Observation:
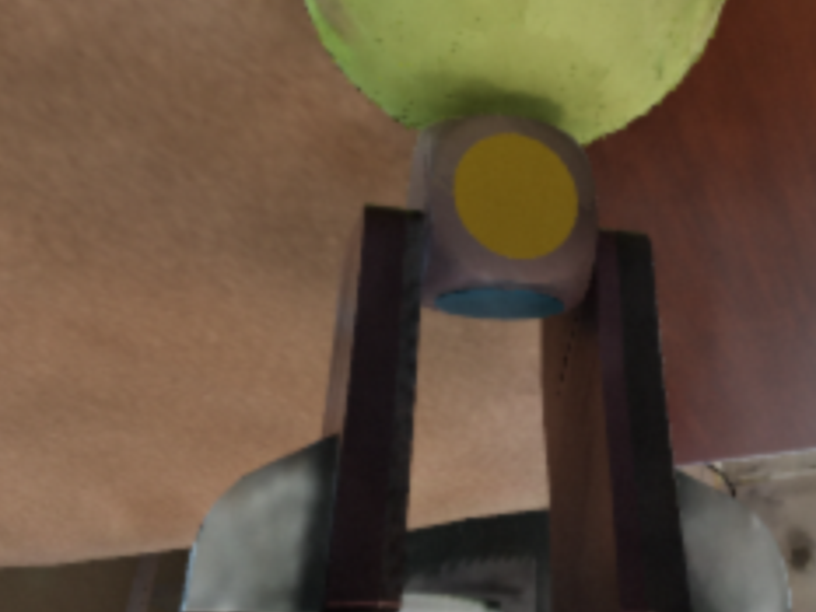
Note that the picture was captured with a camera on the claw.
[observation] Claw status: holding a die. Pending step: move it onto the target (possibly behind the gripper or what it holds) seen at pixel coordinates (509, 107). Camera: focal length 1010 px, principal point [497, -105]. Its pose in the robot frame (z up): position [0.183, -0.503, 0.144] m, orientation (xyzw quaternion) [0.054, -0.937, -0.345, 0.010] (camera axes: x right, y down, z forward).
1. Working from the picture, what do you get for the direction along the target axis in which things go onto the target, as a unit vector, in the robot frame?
[0.00, 0.00, -1.00]

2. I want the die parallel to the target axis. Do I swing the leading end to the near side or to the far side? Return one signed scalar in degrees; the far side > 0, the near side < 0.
15

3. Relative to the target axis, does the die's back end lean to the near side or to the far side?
far side

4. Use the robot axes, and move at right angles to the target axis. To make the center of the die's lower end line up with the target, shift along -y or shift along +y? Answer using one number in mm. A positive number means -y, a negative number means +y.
2.9
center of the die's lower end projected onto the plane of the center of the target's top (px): [495, 120]

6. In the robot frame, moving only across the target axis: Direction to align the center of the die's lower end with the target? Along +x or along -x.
-x
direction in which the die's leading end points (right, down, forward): [0.02, -0.82, 0.57]

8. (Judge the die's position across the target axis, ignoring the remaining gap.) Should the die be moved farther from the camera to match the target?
No

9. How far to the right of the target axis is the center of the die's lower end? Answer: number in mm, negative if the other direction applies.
-1.8

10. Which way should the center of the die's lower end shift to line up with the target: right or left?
right
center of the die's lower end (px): [494, 141]
